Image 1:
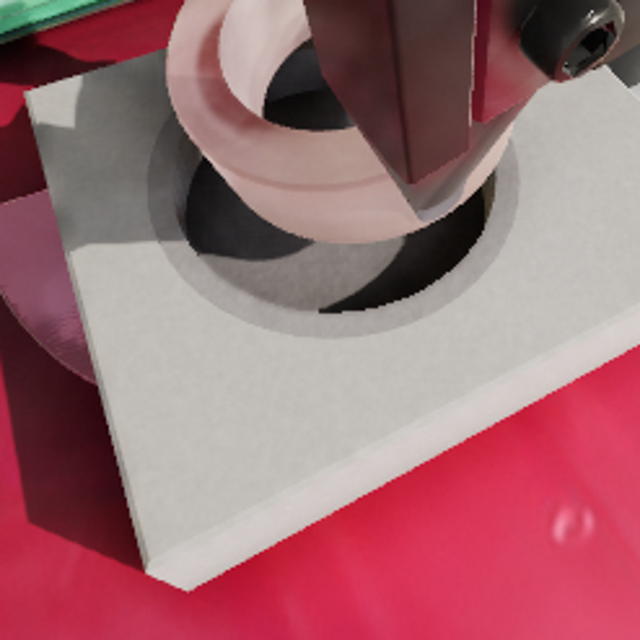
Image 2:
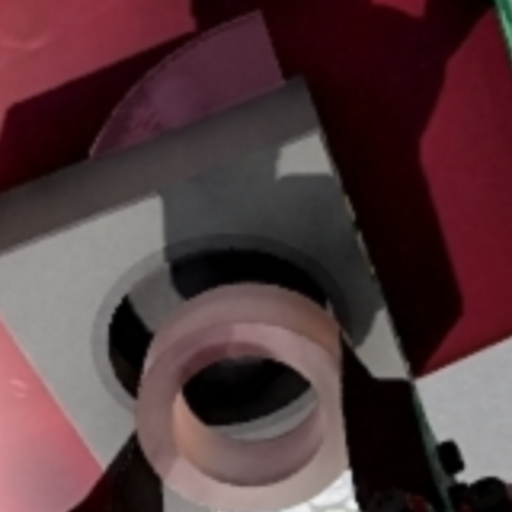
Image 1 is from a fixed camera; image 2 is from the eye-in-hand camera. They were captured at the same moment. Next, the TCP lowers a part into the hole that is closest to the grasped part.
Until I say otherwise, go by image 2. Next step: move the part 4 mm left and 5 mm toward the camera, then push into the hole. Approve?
No. Tilt the part's rear end 6 degrees right and 13 degrees away from the camera, pivoting on its leading end. Then make that move, and guide it straight in.
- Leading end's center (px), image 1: (360, 100)
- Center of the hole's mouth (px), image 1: (334, 160)
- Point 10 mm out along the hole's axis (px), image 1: (333, 115)
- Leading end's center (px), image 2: (250, 379)
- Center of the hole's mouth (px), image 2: (222, 343)
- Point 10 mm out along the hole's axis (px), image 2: (227, 375)
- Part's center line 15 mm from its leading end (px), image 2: (248, 419)
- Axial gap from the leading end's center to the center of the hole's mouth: 7 mm
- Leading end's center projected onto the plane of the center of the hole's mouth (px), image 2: (247, 357)
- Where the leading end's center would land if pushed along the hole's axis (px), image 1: (360, 131)
